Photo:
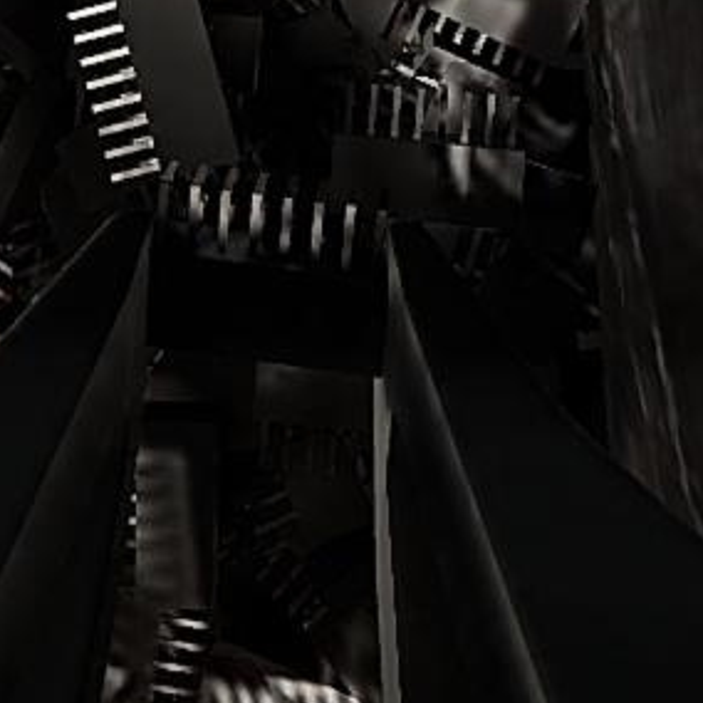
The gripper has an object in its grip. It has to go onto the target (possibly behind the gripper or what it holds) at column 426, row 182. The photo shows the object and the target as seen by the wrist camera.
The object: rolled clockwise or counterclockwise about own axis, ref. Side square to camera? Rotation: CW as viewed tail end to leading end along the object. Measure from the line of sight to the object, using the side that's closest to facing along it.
Counterclockwise
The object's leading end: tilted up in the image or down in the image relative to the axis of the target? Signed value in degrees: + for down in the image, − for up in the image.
-10.3
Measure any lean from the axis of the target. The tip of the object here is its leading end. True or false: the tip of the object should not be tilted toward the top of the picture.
True
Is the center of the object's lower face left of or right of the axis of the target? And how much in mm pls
14 mm left
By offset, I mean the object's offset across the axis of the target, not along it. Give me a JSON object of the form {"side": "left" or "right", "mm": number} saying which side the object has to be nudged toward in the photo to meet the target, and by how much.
{"side": "right", "mm": 14}
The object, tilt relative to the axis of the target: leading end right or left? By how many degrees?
4.0 degrees right
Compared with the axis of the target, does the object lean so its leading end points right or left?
Right
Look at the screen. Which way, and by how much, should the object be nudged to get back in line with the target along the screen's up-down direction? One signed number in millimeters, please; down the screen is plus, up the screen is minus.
+2 mm
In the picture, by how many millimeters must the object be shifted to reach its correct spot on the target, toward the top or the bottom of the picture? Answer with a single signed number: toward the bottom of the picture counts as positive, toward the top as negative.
+2 mm
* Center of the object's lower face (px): (273, 251)
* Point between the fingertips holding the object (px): (267, 273)
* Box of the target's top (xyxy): [326, 132, 526, 231]
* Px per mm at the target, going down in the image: 9.4
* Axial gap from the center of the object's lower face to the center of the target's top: 30 mm
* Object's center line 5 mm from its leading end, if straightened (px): (268, 272)
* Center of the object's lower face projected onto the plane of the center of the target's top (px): (296, 160)
